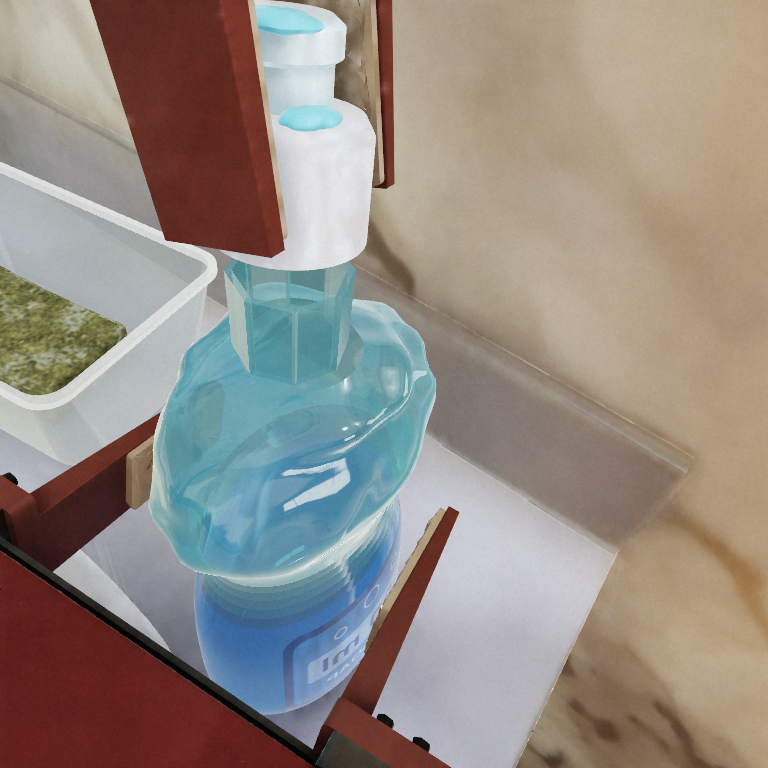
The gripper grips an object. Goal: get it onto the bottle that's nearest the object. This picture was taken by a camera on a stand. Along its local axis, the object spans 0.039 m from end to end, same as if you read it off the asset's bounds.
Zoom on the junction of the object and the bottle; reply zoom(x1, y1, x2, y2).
zoom(80, 0, 530, 450)
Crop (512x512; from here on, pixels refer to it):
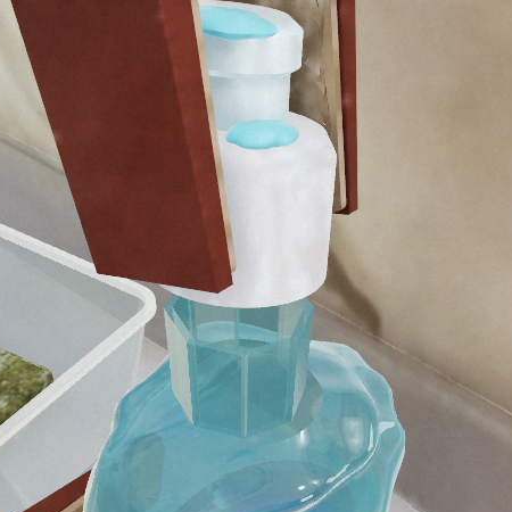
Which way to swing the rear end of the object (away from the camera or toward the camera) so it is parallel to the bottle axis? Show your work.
If it were straight, the object would be seen about 55° from end-on
It's seen about 65° from end-on
Its rear end leans 65 - 55 = 10° away from the camera, so its leading end points toward the camera
Final answer: Toward
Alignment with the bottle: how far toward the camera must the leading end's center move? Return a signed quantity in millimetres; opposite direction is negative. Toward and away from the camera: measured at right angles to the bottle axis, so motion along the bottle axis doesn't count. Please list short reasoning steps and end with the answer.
Leading end at (238, 264), bottle at (240, 306)
Gap along the axis ≈ 4.2 mm
Pushed straight on, it lands at (238, 284)
Its miss has a component of 22.4 px away from the camera
Scale that way ≈ 3.52 px/mm
Offset = 22.4 / 3.52 = 6.4 mm
Final answer: +6.4
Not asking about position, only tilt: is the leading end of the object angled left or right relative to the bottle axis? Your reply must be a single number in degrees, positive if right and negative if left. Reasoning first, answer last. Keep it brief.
Leading end at (238, 264)
30 mm back along its center line: (240, 75)
If it were straight, that would be at (237, 86)
The difference has a component of 3.0 px right
At about 7.01 px/mm, that's 3.0 / 7.01 = 0.4 mm
Its rear end leans asin(0.4 / 30) = 1° that way, so its leading end points left
Final answer: -1
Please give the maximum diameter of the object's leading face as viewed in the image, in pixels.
180
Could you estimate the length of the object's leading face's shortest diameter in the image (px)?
78
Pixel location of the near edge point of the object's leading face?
(238, 307)
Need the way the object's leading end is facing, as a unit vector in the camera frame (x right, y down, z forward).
[-0.11, 0.77, 0.62]
